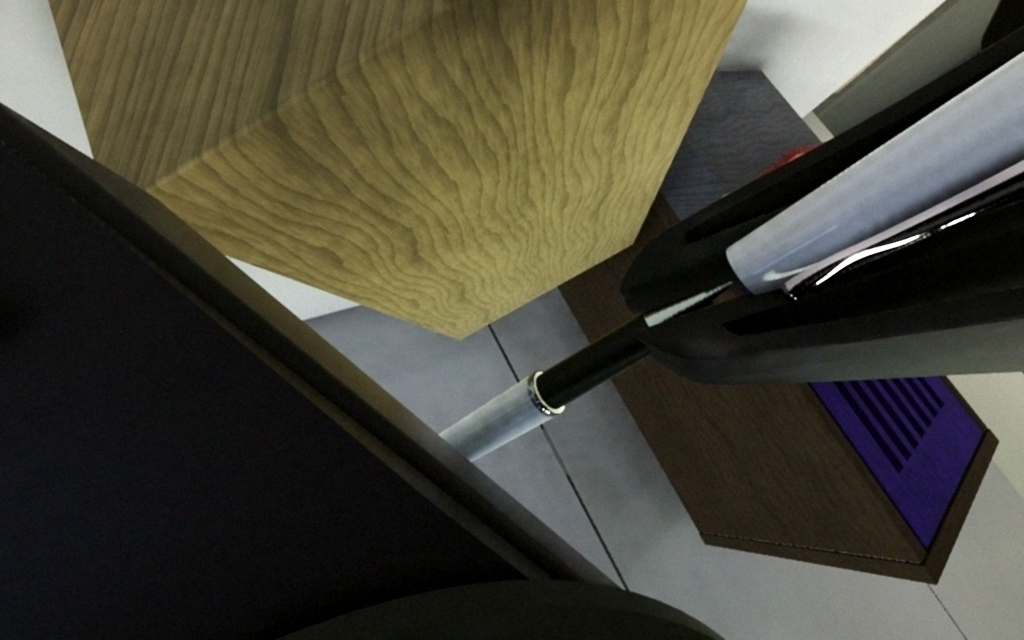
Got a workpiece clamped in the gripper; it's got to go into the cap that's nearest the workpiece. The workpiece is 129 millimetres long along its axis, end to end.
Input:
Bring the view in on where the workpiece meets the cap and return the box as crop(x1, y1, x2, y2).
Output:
crop(540, 190, 780, 430)
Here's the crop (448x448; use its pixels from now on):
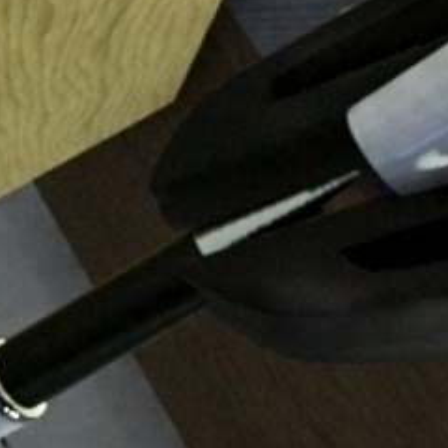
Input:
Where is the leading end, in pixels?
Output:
x=360, y=172
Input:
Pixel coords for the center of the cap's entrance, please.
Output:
x=388, y=155
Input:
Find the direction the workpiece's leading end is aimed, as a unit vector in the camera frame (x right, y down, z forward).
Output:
[0.69, -0.53, -0.49]
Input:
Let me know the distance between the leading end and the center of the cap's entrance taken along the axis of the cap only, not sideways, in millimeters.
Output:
2
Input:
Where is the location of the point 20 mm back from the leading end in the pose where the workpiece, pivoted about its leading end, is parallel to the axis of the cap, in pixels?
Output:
x=167, y=285
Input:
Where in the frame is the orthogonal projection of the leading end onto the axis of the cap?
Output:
x=363, y=170
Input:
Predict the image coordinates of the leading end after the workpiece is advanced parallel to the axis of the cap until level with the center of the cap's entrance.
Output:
x=386, y=156
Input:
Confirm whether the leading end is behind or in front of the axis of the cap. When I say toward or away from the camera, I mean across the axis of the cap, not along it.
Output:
in front
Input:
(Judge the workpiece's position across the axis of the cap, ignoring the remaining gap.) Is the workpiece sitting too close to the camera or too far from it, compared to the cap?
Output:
Too close
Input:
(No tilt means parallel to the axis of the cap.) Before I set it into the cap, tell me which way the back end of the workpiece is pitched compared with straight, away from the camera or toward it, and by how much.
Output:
Toward the camera by 16°
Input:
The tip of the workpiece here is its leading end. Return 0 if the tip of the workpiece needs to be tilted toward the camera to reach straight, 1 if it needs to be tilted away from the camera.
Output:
0
